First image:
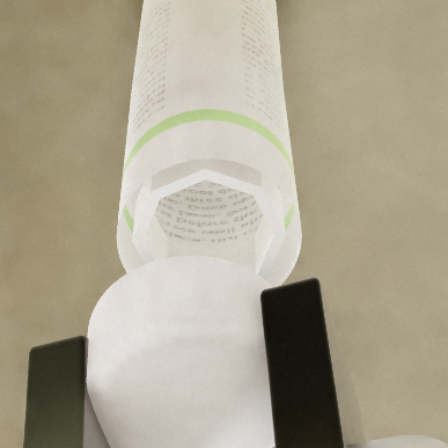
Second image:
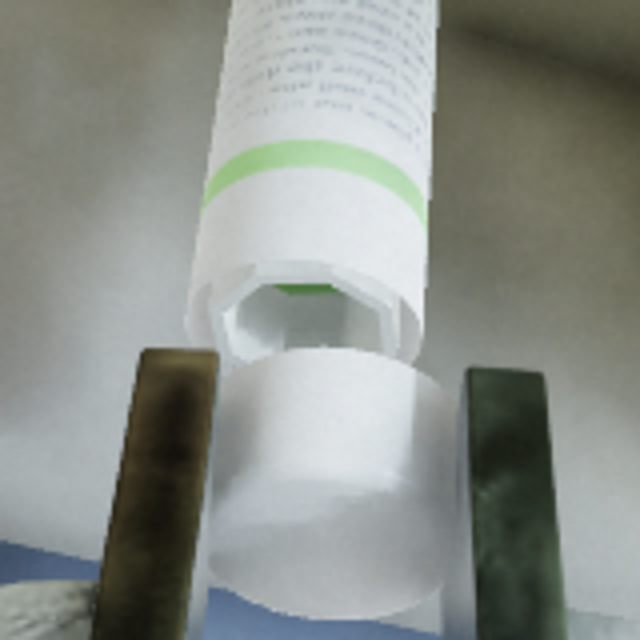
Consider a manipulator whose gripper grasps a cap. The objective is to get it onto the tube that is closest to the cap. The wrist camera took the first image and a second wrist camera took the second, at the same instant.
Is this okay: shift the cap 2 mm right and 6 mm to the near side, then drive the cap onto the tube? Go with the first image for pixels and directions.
No. Swing the cap's rear end 2° left and 5° to the near side, pivoting on its leading end. Then make that move, and slide it straight on.
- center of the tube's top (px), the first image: [209, 238]
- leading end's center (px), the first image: [189, 335]
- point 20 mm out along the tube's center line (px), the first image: [207, 318]
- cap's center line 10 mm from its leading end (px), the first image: [191, 386]
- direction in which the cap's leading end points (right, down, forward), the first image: [-0.05, -0.59, 0.80]
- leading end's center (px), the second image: [335, 431]
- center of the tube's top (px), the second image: [303, 332]
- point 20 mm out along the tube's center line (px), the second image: [290, 500]
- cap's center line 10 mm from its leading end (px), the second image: [328, 516]
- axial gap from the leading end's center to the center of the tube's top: 15 mm
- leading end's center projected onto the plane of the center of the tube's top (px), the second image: [343, 307]
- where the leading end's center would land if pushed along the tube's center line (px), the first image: [191, 275]
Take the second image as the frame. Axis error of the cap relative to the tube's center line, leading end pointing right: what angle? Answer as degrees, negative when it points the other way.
1
